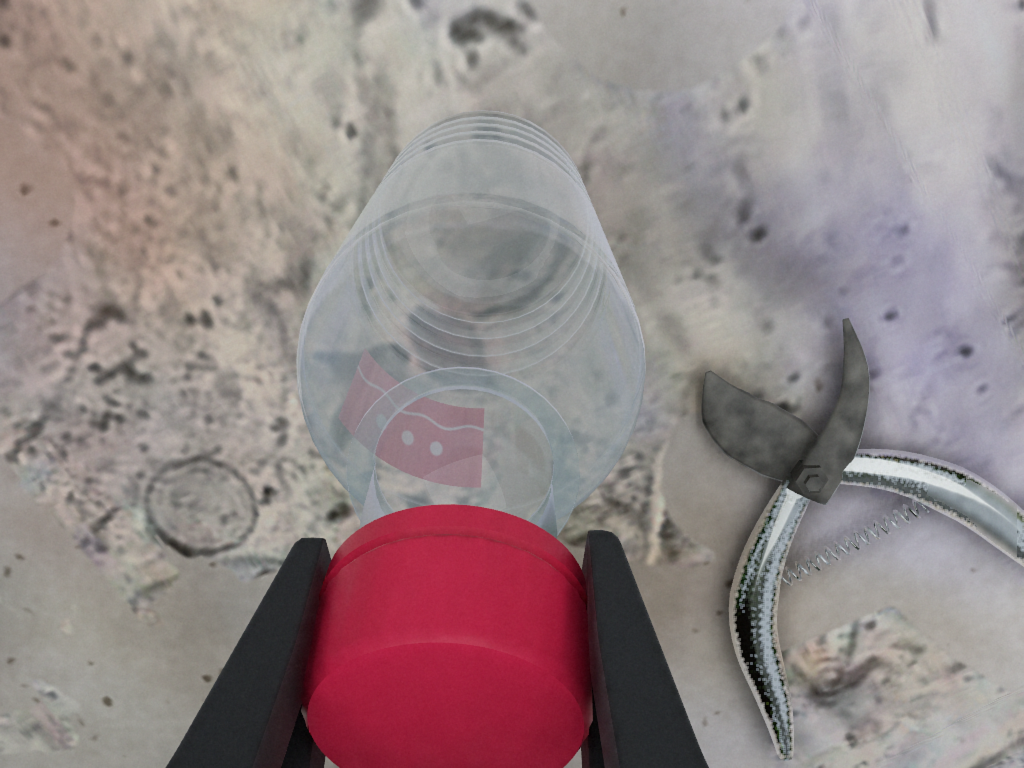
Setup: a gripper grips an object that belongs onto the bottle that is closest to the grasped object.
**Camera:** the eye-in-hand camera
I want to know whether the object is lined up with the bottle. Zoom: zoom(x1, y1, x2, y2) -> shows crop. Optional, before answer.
zoom(180, 298, 650, 768)
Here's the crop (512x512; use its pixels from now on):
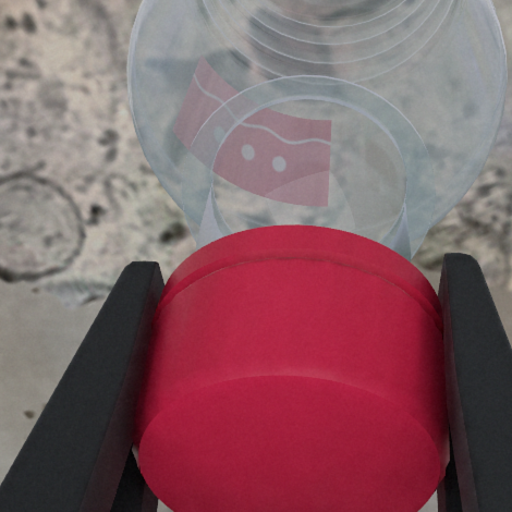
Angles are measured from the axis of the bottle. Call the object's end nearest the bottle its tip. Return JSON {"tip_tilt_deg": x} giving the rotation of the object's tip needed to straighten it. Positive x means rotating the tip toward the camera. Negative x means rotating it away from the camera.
{"tip_tilt_deg": -16}
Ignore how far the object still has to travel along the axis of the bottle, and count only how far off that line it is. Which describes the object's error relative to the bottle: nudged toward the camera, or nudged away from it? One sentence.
It's nudged away from the camera.
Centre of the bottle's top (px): (303, 260)
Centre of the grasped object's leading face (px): (301, 325)
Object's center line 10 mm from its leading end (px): (295, 402)
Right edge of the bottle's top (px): (411, 268)
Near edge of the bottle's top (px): (310, 163)
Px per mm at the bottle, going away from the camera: 7.5
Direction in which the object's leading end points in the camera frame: [0.02, -0.62, 0.79]
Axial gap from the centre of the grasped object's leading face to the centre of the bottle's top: 7.2 mm
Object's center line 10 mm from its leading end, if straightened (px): (296, 382)
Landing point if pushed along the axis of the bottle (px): (303, 290)
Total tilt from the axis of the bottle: 16°
